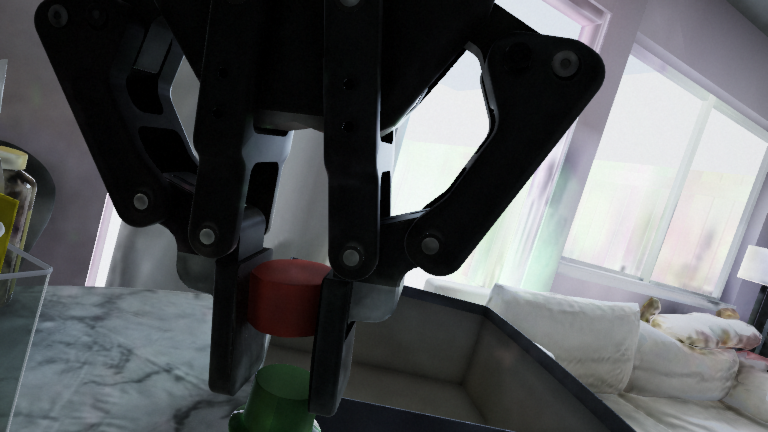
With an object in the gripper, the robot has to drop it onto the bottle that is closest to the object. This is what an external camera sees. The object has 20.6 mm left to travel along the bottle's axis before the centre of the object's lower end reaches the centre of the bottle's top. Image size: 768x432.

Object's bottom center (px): (291, 319)
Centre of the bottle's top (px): (289, 380)
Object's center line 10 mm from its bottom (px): (294, 285)
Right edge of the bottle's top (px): (322, 388)
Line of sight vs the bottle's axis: 62°
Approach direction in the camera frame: [-0.29, 0.95, 0.08]
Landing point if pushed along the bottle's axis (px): (271, 386)
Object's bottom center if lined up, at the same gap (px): (308, 316)
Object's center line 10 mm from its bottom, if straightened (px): (300, 285)
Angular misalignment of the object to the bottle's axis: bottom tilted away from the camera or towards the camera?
Away
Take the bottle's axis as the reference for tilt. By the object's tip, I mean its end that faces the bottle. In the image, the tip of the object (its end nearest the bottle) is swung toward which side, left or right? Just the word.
right
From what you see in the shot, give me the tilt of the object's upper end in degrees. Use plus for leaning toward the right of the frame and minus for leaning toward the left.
-11°
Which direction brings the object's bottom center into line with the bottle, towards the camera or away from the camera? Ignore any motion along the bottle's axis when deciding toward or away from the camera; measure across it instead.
Away
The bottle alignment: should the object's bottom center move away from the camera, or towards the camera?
Away
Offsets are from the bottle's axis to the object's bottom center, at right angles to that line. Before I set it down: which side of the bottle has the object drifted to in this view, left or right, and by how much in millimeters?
Left, 4.5 millimeters
